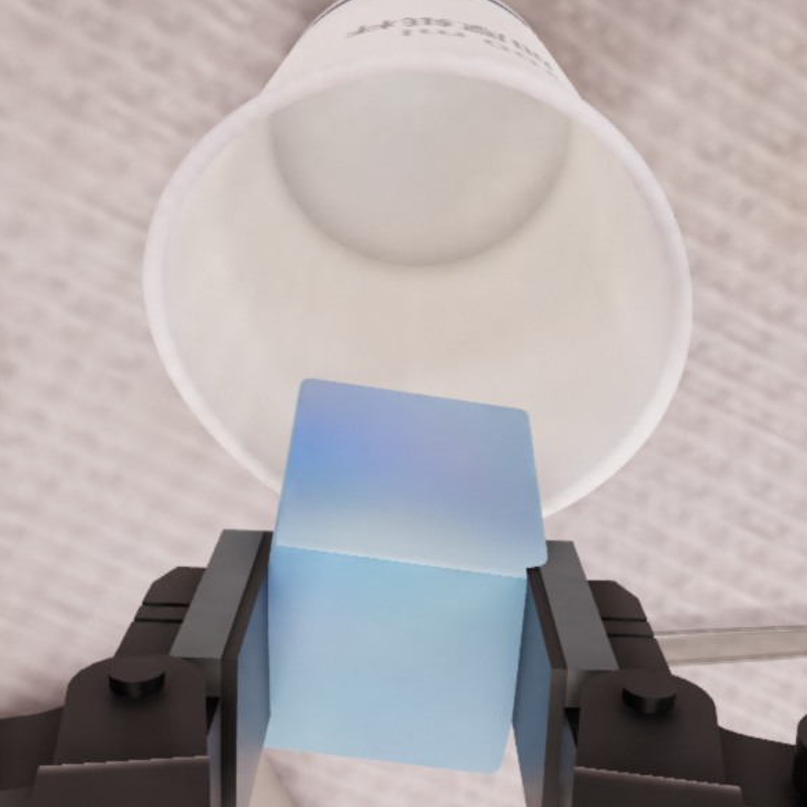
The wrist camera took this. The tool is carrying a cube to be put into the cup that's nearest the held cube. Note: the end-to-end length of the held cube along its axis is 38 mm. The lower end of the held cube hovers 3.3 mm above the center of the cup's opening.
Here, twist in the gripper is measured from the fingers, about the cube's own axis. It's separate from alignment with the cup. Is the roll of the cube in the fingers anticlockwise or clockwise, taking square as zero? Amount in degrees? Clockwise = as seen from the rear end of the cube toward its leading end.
7° clockwise
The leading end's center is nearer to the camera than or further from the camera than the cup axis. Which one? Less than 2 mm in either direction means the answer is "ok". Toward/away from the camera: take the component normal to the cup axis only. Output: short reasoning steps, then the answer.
Leading end at (398,483), cup at (417,323)
Gap along the axis ≈ 3.3 mm
Pushed straight in, it lands at (398,470)
Its miss has a component of 146.8 px further from the camera
Scale that way ≈ 5.99 px/mm
Offset = 146.8 / 5.99 = 24.5 mm
So: further
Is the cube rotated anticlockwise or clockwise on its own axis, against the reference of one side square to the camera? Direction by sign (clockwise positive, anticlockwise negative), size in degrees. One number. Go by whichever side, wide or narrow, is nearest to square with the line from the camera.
7
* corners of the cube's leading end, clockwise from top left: (301,372), (530,406), (486,583), (275,555)
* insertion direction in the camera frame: [-0.02, -0.48, 0.88]
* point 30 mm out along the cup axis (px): (419,441)
